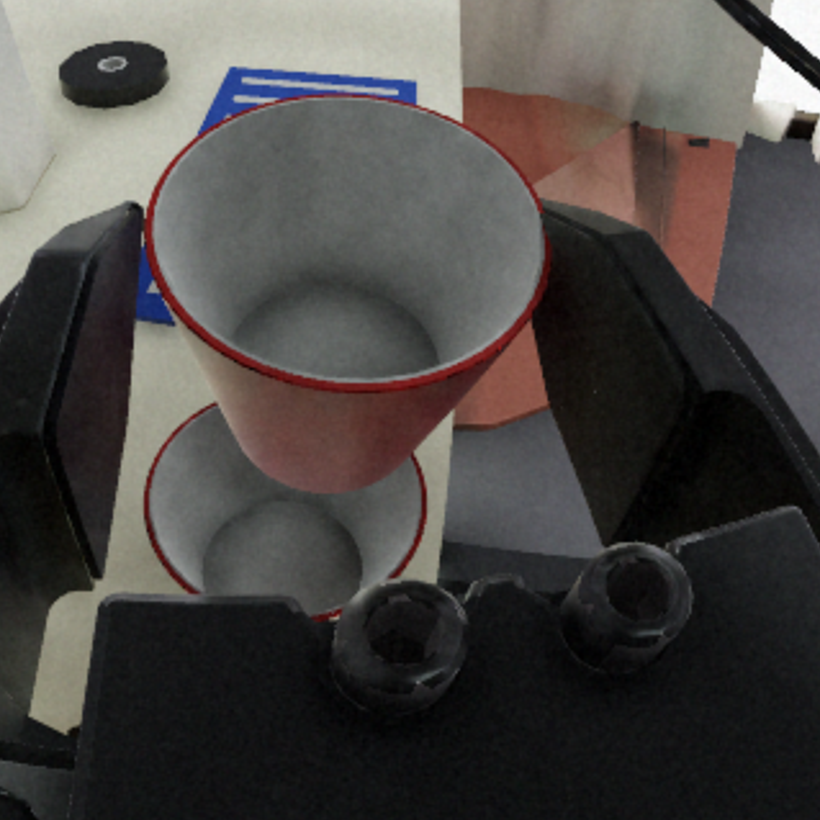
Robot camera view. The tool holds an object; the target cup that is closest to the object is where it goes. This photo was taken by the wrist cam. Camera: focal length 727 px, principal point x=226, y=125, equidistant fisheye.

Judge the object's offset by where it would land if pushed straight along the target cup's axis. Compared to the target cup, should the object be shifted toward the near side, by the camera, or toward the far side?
Toward the near side, 10.2 mm.

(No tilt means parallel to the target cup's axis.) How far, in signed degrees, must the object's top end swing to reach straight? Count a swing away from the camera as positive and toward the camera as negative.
+6.3°

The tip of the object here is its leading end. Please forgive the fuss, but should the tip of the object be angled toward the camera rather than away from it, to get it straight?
Yes

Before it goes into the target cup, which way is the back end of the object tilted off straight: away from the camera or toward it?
The back end is tilted 6.3° toward the camera.

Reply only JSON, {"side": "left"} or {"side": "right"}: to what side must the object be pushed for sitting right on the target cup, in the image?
{"side": "left"}
